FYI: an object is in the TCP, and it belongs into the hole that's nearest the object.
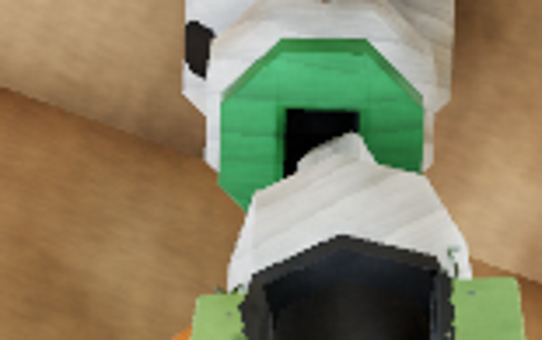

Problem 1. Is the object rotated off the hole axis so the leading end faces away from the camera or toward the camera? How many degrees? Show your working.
If it were straight, the object would be seen about 28° from end-on
It's seen about 37° from end-on
Its tail end leans 37 - 28 = 9° away from the camera, so its leading end points toward the camera
Answer: 9° toward
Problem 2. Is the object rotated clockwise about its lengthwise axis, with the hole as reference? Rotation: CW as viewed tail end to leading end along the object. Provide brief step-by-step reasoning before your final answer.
Across its leading end, its midline runs from [317, 168] to [367, 144]
Matched to the hole, that would run from [314, 156] to [370, 156]
So it's rolled about 30° counterclockwise
Answer: no
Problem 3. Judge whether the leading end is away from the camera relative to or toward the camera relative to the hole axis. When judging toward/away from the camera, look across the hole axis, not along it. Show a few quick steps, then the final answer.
Leading end at [342, 156], hole at [321, 148]
Gap along the axis ≈ 3.6 mm
Pushed straight in, it lands at [341, 141]
Its miss has a component of 6.0 px toward the camera
Scale that way ≈ 7.66 px/mm
Offset = 6.0 / 7.66 = 0.8 mm
Answer: toward
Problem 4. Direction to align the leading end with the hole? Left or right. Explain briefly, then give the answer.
Leading end at [342, 156], hole at [321, 148]
Gap along the axis ≈ 3.6 mm
Pushed straight in, it lands at [341, 141]
Its miss has a component of 20.7 px right
Scale that way ≈ 8.19 px/mm
Offset = 20.7 / 8.19 = 2.5 mm
Answer: left
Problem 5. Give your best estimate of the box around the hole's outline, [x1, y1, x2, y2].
[277, 108, 365, 189]
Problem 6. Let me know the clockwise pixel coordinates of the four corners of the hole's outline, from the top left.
[280, 108], [365, 110], [361, 189], [277, 187]
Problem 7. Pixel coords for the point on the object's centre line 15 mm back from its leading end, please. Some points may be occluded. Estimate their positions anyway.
[347, 242]
